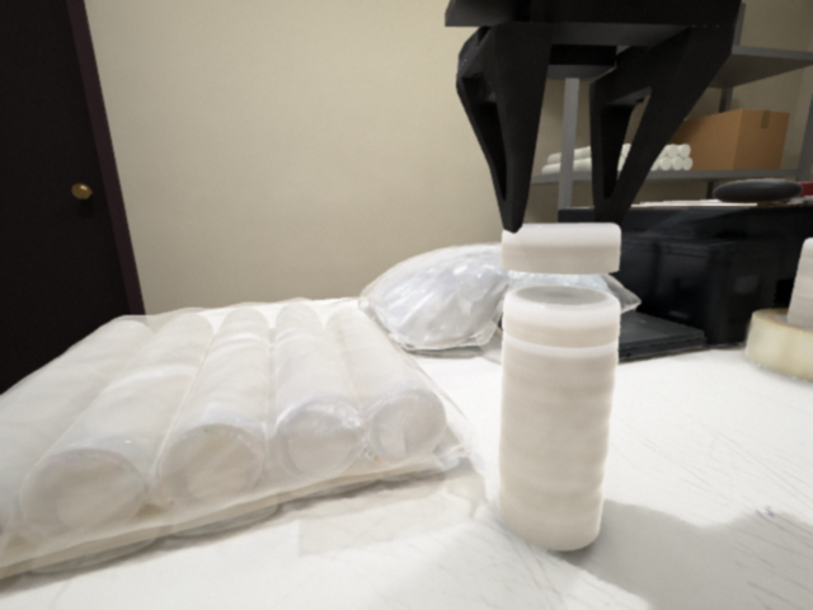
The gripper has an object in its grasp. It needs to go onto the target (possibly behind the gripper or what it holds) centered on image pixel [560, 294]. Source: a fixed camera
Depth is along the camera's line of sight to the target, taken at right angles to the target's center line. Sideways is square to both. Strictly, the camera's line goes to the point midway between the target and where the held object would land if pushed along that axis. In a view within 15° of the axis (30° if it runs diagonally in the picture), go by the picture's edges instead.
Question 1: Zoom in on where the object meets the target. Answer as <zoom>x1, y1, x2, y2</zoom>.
<zoom>420, 140, 660, 380</zoom>
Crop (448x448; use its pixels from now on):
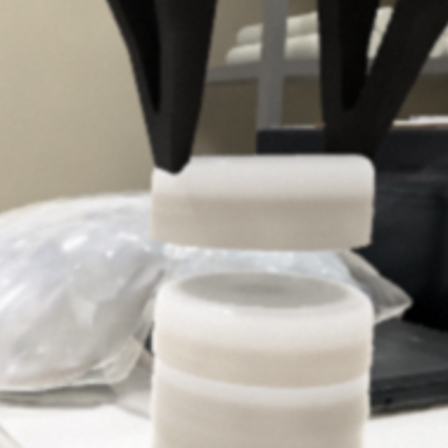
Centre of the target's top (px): x=260, y=288
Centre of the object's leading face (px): x=254, y=238
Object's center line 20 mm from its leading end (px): x=259, y=159
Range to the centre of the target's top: 20.6 cm
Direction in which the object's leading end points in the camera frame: [0.01, 0.98, 0.20]
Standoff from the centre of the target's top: 12.3 mm
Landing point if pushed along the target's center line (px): x=251, y=284
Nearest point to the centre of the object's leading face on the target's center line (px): x=263, y=240
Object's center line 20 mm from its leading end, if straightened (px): x=258, y=159

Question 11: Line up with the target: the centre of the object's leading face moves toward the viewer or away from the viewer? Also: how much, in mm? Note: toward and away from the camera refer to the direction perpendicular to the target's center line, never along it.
Can't tell exactly from this view: probably between 9.0 mm toward and 4.0 mm away. A closer look or another angle would help.

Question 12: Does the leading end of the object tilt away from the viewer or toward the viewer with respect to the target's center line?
Toward

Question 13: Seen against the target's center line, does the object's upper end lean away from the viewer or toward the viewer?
Away
